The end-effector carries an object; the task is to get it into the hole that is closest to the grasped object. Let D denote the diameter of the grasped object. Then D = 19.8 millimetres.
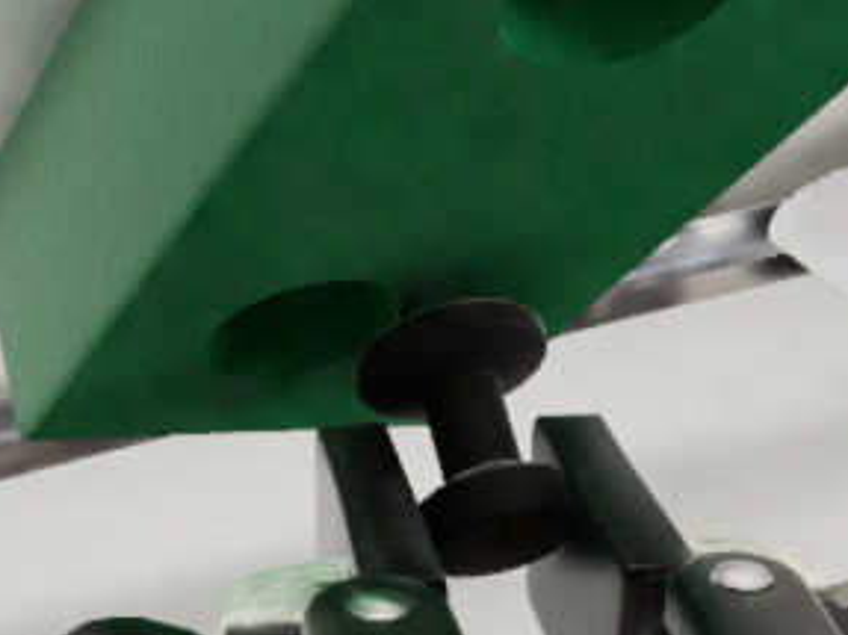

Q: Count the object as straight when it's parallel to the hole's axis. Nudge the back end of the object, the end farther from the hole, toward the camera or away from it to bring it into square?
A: Away from it
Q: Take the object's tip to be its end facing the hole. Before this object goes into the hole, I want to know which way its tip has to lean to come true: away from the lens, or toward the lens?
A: Toward the lens
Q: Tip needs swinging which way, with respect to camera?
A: Toward the camera.
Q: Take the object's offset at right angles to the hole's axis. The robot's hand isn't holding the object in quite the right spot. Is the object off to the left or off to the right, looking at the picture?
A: It's off to the right.
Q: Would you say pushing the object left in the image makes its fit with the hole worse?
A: No
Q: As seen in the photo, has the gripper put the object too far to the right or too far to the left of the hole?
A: It has put it too far to the right.
